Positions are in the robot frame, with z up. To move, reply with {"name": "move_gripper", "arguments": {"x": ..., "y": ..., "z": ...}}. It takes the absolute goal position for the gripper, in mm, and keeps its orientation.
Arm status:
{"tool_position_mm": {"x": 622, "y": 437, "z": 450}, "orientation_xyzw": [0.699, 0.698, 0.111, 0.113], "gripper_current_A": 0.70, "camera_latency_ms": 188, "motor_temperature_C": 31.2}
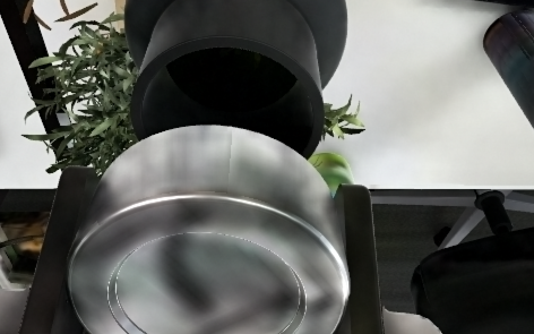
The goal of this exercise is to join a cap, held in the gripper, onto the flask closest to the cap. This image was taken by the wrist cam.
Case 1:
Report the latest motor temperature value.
31.2 C

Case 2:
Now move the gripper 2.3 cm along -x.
{"name": "move_gripper", "arguments": {"x": 599, "y": 437, "z": 450}}
